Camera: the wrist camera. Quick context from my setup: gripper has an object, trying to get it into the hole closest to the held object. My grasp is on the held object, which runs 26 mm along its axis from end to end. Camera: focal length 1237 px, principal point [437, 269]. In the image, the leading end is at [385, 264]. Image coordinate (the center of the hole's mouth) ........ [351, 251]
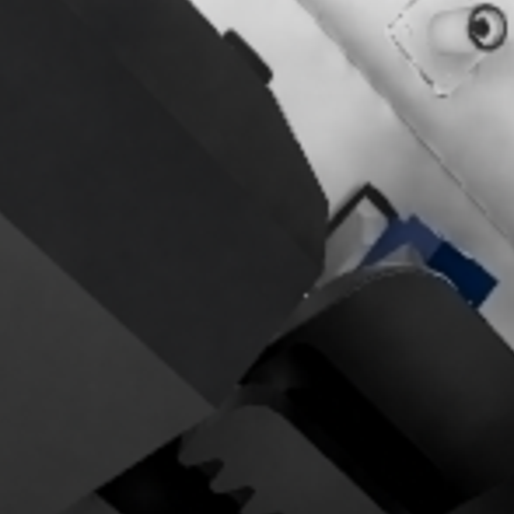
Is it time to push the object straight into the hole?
No. Swing the object's rear end 14 degrees up in the image and 7 degrees away from the camera, pivoting on its leading end. Shift the object 1.3 mm up in the image and 4.0 mm towards the camera. Then guide it straight in.
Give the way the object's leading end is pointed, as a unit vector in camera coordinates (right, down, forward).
[-0.33, -0.30, 0.90]
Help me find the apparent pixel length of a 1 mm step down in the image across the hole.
5.6
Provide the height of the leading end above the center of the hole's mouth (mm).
6.1
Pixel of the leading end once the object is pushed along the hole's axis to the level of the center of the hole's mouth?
[369, 261]
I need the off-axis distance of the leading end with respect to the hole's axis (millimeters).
4.2
